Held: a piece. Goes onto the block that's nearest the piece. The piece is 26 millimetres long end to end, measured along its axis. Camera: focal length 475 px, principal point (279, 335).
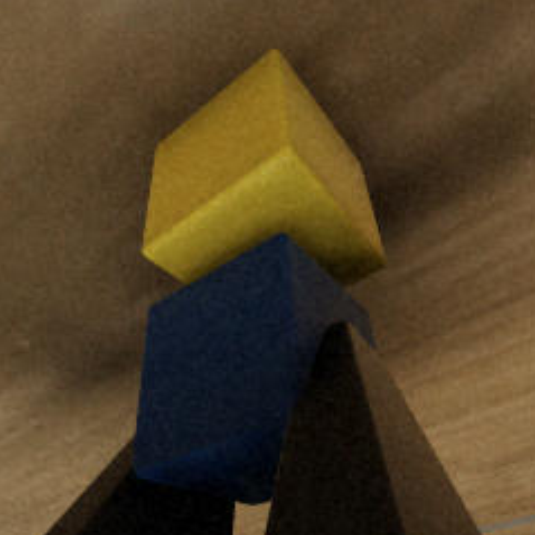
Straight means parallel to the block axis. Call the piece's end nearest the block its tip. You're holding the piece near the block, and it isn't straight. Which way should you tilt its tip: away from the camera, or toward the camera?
away

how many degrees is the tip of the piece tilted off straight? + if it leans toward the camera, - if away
+2.8°

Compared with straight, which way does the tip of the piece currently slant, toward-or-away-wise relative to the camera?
Toward the camera

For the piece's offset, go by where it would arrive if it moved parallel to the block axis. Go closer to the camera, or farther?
Closer.

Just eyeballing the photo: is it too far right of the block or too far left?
It's too far left.

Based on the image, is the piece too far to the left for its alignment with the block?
Yes
